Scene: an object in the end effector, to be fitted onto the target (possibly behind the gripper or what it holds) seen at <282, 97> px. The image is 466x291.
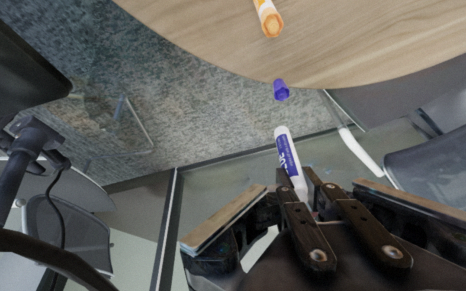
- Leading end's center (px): [281, 132]
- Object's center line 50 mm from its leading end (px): [288, 160]
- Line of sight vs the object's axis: 33°
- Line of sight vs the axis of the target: 38°
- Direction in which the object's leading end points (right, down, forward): [-0.03, -0.65, 0.76]
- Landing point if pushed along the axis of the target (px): [275, 110]
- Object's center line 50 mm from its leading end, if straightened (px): [291, 167]
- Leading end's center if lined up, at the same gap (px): [290, 119]

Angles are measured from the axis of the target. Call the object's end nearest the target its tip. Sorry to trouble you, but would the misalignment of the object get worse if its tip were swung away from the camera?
Yes

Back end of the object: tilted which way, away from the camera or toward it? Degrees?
Toward the camera, 14°

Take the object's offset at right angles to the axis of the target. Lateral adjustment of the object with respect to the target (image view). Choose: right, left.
Right

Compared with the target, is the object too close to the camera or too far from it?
Too far

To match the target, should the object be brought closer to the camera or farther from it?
Closer
